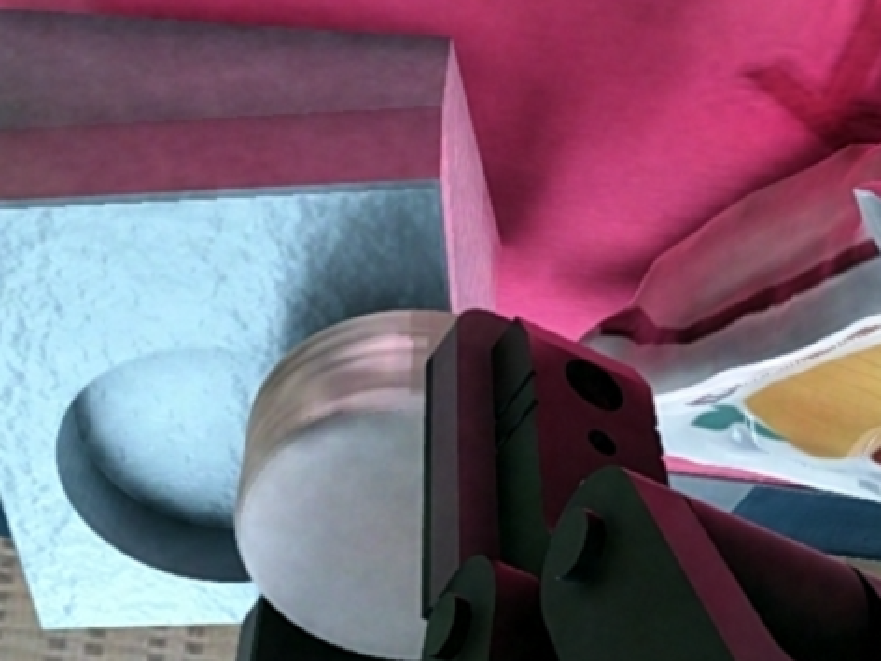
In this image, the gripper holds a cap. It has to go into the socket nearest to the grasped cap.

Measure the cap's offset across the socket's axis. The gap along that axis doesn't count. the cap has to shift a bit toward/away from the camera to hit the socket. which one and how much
away, 18.2 mm
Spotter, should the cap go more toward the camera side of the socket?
No
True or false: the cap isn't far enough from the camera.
True
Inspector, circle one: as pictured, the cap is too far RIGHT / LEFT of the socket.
Right
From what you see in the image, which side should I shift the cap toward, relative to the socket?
The left
